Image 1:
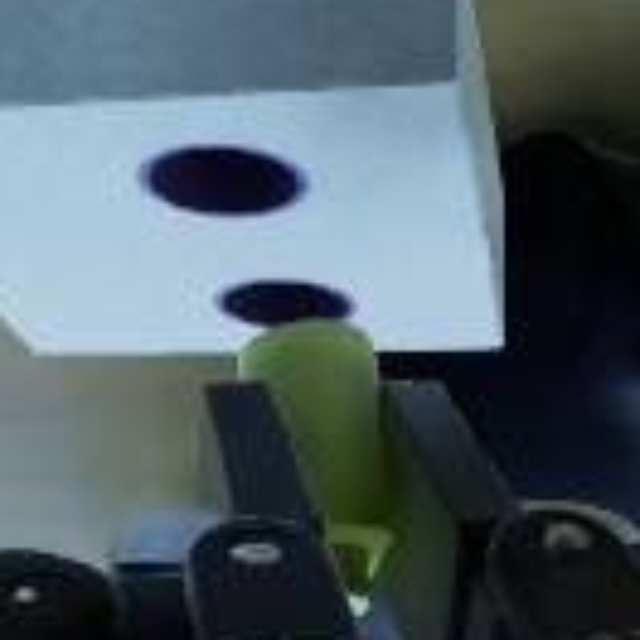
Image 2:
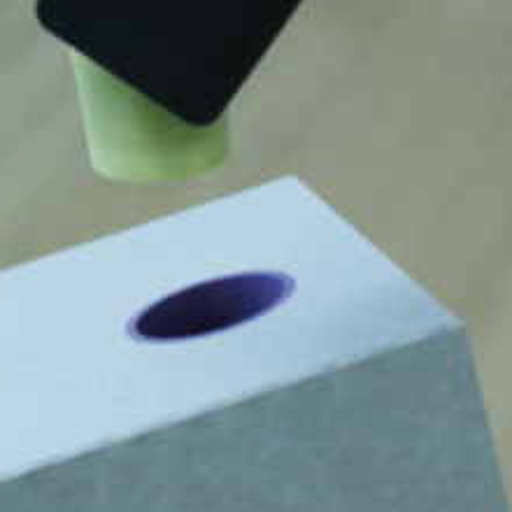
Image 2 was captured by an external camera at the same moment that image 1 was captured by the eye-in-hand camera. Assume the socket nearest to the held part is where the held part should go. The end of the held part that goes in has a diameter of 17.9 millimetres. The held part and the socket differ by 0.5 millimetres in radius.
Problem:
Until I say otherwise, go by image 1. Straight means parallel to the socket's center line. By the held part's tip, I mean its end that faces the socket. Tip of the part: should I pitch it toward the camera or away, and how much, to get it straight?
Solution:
Toward, 10°

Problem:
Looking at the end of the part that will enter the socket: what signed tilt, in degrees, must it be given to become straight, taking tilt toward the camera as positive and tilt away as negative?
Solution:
10°

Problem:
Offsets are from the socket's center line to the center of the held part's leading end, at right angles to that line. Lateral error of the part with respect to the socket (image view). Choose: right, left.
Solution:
Right

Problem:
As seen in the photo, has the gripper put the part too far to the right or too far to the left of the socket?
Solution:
It has put it too far to the right.

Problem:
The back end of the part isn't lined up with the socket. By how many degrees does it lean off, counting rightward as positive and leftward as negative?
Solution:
+7°

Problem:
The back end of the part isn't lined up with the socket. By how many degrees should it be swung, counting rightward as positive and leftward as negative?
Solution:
-7°

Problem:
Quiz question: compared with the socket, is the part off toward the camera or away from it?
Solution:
Toward it

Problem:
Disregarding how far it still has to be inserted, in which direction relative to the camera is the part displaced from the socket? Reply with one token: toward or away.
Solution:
toward

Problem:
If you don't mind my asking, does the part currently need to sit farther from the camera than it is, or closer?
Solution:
farther
